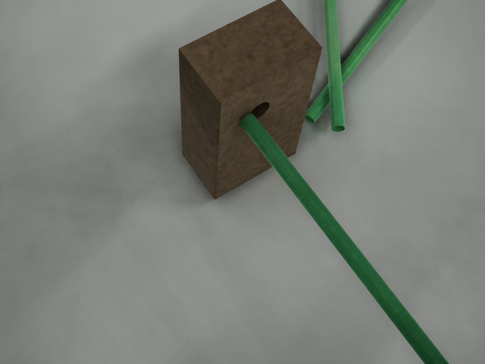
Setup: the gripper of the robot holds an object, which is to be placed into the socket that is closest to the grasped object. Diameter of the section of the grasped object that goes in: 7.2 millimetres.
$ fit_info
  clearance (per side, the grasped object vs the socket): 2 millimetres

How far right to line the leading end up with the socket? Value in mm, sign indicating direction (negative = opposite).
6.5

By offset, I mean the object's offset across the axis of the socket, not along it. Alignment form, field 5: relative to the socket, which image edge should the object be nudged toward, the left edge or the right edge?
Right edge

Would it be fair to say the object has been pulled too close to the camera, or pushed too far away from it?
pulled

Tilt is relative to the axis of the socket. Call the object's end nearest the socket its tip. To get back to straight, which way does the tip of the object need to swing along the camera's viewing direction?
Toward the camera

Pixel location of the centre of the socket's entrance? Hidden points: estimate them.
(259,111)

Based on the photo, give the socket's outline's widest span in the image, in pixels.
26 px

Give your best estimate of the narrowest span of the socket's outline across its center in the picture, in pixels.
10 px

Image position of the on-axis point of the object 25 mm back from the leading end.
(279,161)

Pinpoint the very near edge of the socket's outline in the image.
(255,106)

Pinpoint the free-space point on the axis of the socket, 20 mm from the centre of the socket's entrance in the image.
(285,144)

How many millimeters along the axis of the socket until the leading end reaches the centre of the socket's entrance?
1.0 mm

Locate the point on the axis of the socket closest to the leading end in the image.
(260,112)

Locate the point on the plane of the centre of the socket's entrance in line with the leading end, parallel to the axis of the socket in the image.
(245,118)

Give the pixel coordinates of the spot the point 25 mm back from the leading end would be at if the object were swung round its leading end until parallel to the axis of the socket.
(279,162)

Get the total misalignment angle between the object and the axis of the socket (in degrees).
3°
